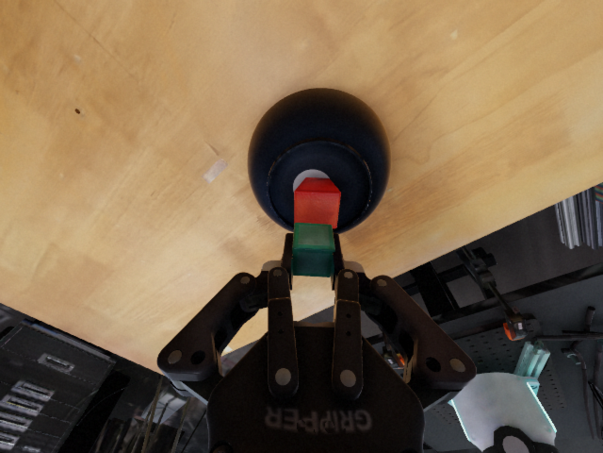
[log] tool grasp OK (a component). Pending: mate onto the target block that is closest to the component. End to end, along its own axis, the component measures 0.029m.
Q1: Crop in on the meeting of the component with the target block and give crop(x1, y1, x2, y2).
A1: crop(260, 150, 390, 280)
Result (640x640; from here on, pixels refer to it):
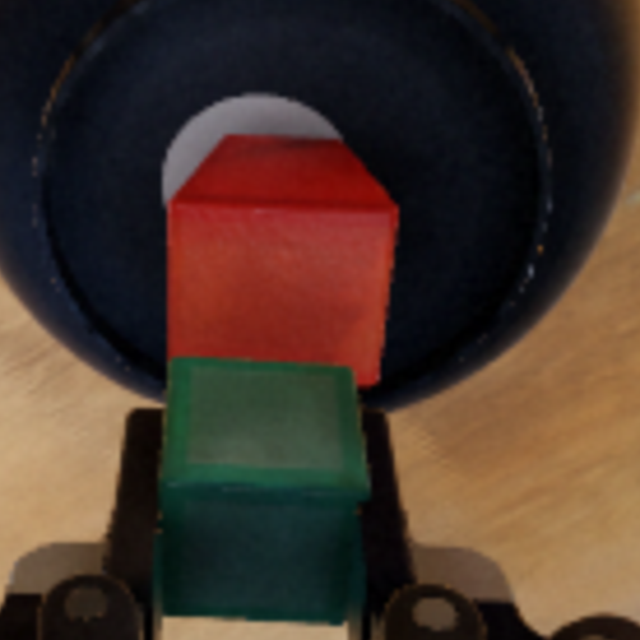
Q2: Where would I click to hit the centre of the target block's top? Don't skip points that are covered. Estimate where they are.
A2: (278, 299)
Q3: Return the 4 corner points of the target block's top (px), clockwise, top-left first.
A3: (168, 201), (399, 209), (377, 389), (168, 381)
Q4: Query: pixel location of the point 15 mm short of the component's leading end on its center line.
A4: (256, 489)
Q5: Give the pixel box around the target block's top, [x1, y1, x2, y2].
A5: [168, 201, 399, 389]
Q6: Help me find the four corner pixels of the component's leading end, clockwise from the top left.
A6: (169, 351), (355, 362), (334, 495), (163, 485)
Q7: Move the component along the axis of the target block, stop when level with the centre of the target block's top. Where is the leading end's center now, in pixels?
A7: (257, 312)
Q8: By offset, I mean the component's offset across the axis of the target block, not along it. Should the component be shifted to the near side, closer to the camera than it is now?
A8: Yes
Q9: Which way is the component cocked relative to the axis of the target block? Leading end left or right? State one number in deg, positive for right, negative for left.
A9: -1
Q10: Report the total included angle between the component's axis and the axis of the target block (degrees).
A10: 2
